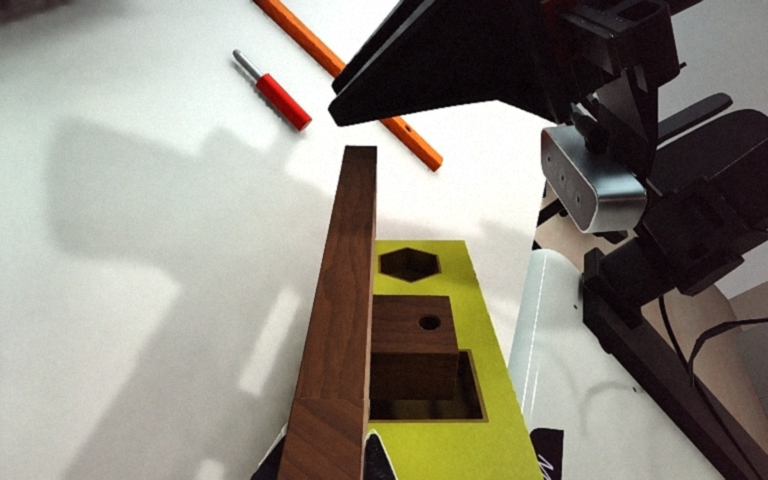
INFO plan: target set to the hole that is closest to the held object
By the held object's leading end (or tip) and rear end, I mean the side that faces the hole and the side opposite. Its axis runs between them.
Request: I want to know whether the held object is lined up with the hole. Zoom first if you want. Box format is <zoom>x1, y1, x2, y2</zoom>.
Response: <zoom>290, 170, 590, 470</zoom>
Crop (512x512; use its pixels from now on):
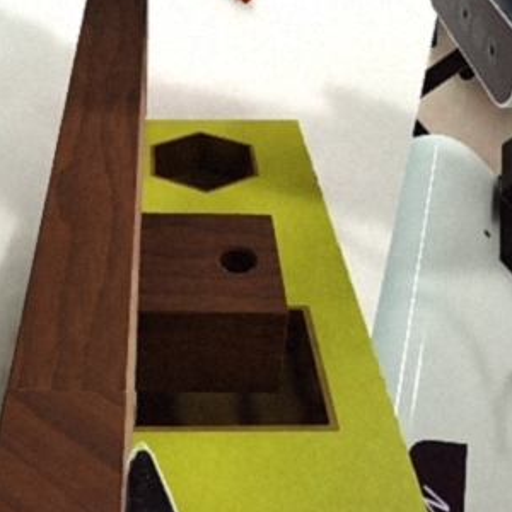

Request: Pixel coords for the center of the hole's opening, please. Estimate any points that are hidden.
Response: (225, 362)

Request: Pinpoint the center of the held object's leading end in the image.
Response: (189, 336)

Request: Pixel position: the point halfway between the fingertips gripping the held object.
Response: (71, 492)

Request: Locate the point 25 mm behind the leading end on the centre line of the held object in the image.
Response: (194, 237)

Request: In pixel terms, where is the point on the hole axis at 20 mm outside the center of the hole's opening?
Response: (229, 281)

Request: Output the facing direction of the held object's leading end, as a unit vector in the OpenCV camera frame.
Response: [-0.02, 0.86, 0.52]

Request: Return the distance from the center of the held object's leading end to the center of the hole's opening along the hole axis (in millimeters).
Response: 3.0

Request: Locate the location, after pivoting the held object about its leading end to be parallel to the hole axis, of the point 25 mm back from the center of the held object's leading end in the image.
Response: (192, 232)

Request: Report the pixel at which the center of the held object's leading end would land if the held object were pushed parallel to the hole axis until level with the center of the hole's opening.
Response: (189, 348)

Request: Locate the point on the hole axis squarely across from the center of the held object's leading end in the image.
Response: (226, 351)

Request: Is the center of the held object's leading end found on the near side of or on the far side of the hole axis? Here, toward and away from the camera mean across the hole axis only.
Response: far side

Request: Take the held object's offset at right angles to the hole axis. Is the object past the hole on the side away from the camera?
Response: Yes

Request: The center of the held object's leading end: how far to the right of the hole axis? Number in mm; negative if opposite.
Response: -7.1

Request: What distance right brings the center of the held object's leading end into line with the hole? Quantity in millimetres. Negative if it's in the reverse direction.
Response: 7.1

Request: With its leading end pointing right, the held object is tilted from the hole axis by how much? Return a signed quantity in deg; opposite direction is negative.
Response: -0.9

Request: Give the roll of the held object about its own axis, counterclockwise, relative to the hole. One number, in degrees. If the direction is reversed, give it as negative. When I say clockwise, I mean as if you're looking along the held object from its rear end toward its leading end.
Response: -0.9

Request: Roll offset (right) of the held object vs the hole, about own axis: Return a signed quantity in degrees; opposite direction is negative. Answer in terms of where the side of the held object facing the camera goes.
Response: -0.9

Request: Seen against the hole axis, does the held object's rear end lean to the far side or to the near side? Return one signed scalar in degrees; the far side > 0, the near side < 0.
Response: -3.3

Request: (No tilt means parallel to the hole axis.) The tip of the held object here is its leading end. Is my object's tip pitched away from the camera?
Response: Yes.
